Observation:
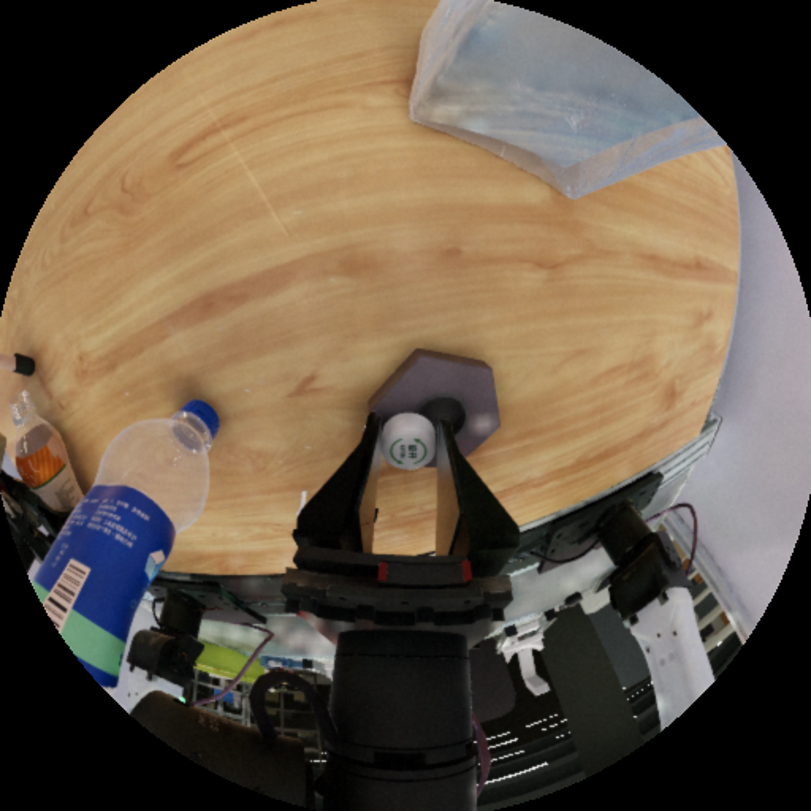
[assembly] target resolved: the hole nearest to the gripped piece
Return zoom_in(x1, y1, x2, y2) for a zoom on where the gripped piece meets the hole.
zoom_in(300, 300, 530, 530)
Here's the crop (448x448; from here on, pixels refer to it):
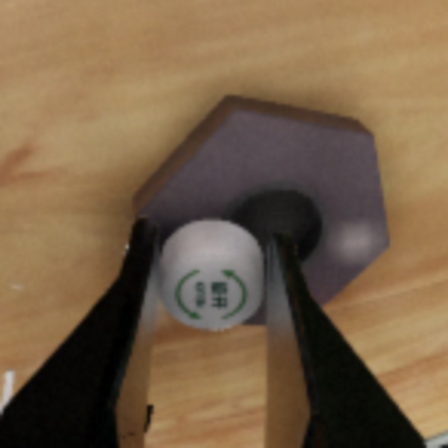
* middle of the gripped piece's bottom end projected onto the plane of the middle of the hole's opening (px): [209, 253]
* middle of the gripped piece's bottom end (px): [211, 261]
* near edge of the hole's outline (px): [260, 192]
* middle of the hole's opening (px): [273, 234]
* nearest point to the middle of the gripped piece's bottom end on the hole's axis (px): [276, 241]
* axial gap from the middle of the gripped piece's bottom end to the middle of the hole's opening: 4.0 mm
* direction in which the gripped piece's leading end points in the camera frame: [0.02, -0.54, 0.84]
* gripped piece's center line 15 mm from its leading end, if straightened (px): [220, 292]
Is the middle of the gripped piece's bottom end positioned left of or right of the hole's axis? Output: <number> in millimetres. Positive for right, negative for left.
-20.3
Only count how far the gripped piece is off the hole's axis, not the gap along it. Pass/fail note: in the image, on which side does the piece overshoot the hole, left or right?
Left
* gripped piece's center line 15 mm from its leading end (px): [211, 294]
